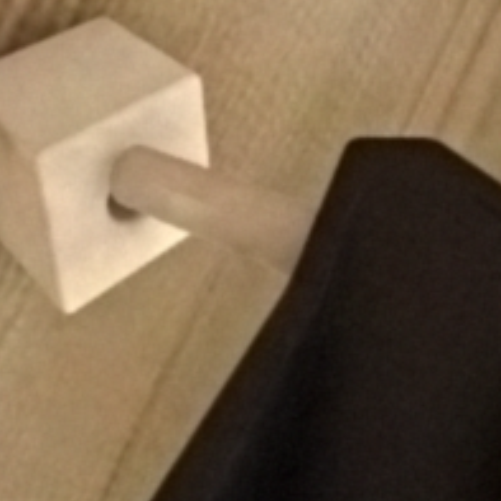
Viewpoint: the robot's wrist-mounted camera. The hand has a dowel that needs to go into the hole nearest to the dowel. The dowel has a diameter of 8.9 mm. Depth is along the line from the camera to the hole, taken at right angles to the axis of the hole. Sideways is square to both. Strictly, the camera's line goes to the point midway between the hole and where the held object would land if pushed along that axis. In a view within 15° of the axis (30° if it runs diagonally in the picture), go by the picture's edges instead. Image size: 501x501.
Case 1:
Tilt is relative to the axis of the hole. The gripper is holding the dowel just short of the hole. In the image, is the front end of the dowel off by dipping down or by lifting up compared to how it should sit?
down

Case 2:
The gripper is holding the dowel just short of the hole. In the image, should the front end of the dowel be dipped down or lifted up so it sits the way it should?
up

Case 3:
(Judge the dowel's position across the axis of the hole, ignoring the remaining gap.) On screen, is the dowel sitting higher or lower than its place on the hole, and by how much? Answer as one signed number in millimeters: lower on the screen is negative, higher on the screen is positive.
+2 mm

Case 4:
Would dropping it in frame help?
Yes

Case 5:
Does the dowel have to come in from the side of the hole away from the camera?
No
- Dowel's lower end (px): [131, 173]
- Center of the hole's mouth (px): [138, 194]
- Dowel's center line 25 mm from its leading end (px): [263, 224]
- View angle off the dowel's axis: 47°
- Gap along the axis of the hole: 1 mm
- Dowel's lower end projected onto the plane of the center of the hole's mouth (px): [126, 169]
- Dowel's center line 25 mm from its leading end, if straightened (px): [242, 266]
